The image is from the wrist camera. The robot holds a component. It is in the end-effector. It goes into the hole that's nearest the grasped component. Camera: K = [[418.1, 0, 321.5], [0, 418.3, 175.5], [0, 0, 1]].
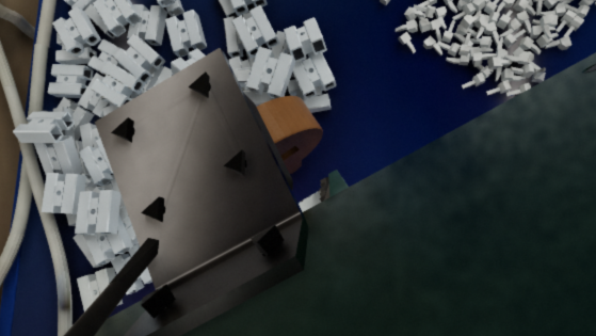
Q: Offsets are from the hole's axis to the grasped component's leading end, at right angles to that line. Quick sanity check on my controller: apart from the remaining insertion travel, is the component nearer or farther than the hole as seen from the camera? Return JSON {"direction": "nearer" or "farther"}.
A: {"direction": "nearer"}

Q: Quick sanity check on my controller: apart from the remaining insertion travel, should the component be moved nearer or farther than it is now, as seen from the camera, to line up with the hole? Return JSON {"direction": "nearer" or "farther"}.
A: {"direction": "farther"}

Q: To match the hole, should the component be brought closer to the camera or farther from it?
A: Farther

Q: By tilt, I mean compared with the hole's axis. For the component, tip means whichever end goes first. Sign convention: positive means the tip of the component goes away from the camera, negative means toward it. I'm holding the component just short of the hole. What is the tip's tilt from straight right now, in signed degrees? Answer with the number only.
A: 7

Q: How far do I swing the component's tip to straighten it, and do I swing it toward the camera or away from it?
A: 7°, toward the camera

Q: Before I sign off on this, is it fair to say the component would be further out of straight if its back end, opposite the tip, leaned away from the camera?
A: No

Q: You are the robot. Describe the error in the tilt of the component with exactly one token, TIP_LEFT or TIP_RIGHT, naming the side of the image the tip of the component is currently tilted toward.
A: TIP_RIGHT

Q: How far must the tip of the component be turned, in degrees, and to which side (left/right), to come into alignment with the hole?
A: 5 degrees, left

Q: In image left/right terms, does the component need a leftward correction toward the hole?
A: Yes

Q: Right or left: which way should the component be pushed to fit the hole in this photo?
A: It should be pushed to the left.

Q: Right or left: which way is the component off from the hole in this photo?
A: It's off to the right.
